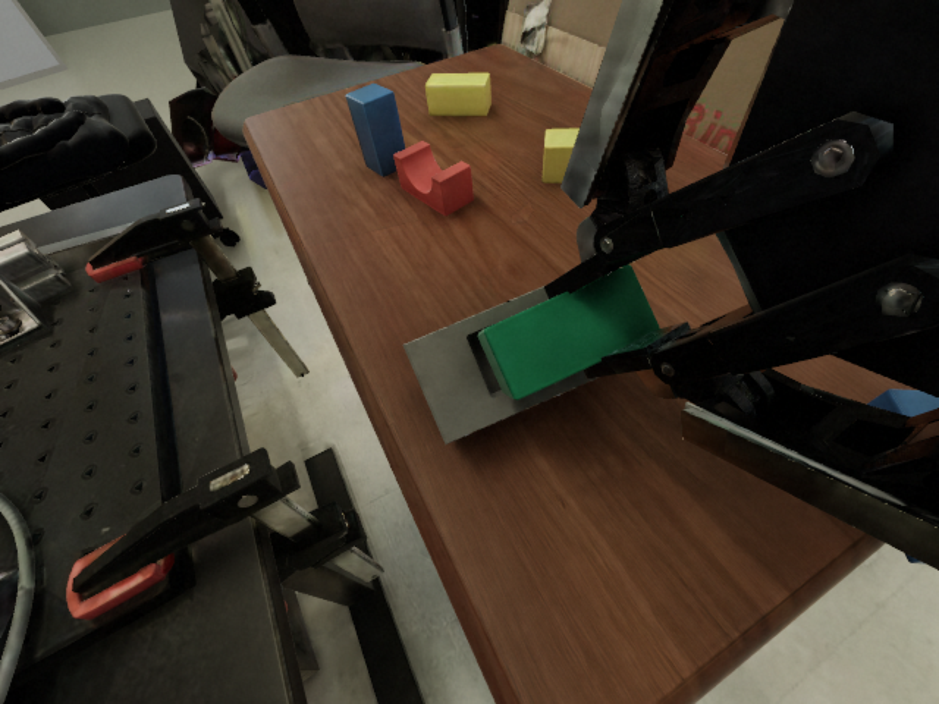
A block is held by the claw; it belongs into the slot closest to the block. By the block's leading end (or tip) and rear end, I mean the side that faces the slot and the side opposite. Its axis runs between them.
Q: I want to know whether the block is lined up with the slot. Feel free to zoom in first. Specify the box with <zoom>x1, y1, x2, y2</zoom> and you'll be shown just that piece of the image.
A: <zoom>410, 190, 690, 470</zoom>
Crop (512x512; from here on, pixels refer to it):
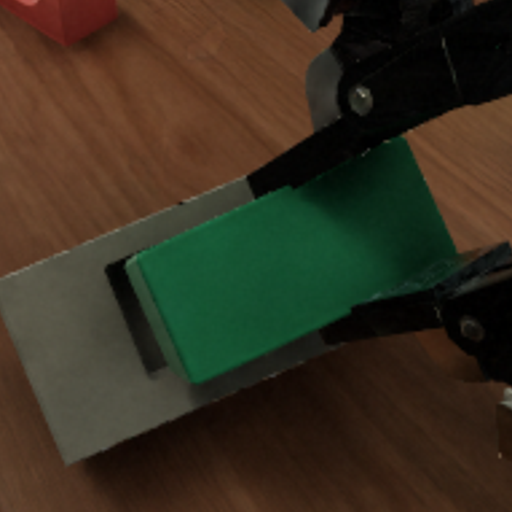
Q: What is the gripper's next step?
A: Swing the block's rear end 3 deg down in the image and 2 deg away from the camera, pivoting on its leading end. Move the block 2.1 mm down in the image and 3.3 mm towards the camera. Then guide it straight in.
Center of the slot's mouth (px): (243, 275)
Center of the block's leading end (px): (262, 266)
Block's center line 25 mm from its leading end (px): (293, 259)
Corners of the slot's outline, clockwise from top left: (102, 266), (336, 168), (380, 283), (150, 383)
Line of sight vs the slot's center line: 15 deg
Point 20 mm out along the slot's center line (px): (268, 276)
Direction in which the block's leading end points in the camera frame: [-0.05, 0.02, 1.00]
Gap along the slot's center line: 3.5 mm
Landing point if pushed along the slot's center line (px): (257, 266)
